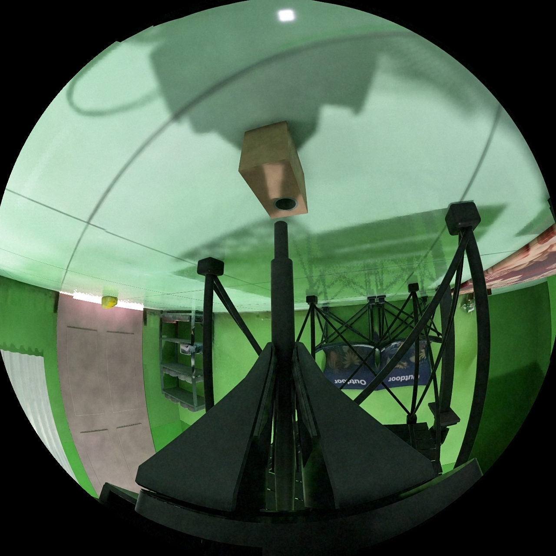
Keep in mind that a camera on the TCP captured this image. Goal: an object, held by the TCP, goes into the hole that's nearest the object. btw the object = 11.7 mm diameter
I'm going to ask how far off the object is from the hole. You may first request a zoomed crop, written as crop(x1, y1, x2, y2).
crop(230, 180, 350, 300)
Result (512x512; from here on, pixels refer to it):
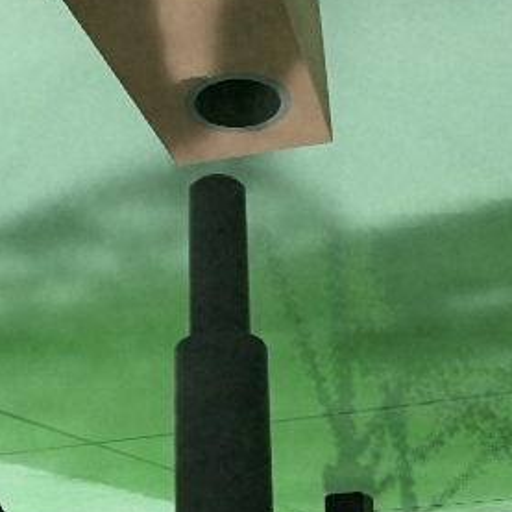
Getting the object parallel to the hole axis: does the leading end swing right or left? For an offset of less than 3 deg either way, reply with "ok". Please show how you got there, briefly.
Leading end at x=216, y=185
30 mm back along its center line: x=221, y=401
If it were straight, that would be at x=219, y=401
The difference has a component of 1.8 px right
At about 8.17 px/mm, that's 1.8 / 8.17 = 0.2 mm
Its back end leans asin(0.2 / 30) = 0° that way
Answer: ok
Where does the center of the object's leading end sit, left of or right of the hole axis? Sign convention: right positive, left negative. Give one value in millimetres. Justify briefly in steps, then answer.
Leading end at x=216, y=185, hole at x=237, y=104
Gap along the axis ≈ 15.6 mm
Pushed straight in, it lands at x=214, y=92
Its miss has a component of 22.4 px left
Scale that way ≈ 6.95 px/mm
Offset = 22.4 / 6.95 = 3.2 mm
Answer: -3.2
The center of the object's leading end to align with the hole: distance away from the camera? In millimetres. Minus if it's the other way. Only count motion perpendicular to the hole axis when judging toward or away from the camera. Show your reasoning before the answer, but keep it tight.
Leading end at x=216, y=185, hole at x=237, y=104
Gap along the axis ≈ 15.6 mm
Pushed straight in, it lands at x=214, y=92
Its miss has a component of 11.7 px closer to the camera
Scale that way ≈ 3.95 px/mm
Offset = 11.7 / 3.95 = 3.0 mm
Answer: +3.0
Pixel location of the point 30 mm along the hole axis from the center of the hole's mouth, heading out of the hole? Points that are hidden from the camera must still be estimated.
x=243, y=291
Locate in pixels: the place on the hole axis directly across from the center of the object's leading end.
x=240, y=196
